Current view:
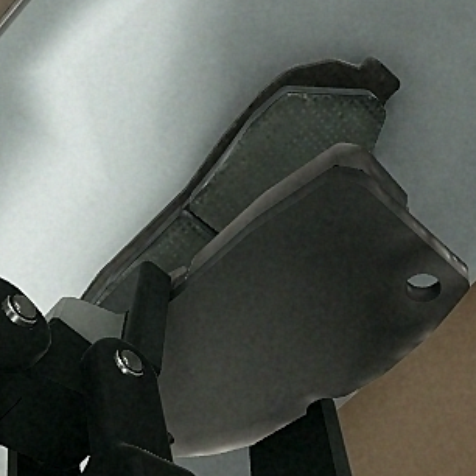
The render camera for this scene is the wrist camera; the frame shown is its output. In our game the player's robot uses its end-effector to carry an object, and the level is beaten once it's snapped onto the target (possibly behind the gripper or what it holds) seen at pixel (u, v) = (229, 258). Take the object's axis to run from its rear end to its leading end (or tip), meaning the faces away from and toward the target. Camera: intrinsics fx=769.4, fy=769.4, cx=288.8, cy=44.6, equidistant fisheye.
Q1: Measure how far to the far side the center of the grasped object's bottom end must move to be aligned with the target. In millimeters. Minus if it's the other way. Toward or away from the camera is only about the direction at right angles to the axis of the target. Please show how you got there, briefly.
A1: Leading end at (230, 288), target at (229, 258)
Gap along the axis ≈ 25.9 mm
Pushed straight on, it lands at (231, 240)
Its miss has a component of 17.9 px to the near side
Scale that way ≈ 3.79 px/mm
Offset = 17.9 / 3.79 = 4.7 mm
Answer: 4.7
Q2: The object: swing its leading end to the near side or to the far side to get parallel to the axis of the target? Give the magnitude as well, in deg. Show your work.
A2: If it were straight, the object would be seen about 27° from end-on
It's seen about 42° from end-on
Its rear end leans 42 - 27 = 15° to the far side, so its leading end points to the near side
Answer: far side, 15°
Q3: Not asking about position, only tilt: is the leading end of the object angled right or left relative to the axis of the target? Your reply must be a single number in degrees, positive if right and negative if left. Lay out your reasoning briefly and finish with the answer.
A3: Leading end at (230, 288)
10 mm back along its center line: (220, 320)
If it were straight, that would be at (230, 311)
The difference has a component of 9.9 px left
At about 5.12 px/mm, that's 9.9 / 5.12 = 1.9 mm
Its rear end leans asin(1.9 / 10) = 11° that way, so its leading end points right
Answer: 11
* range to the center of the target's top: 18.7 cm
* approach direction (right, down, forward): [-0.07, -0.15, 0.99]
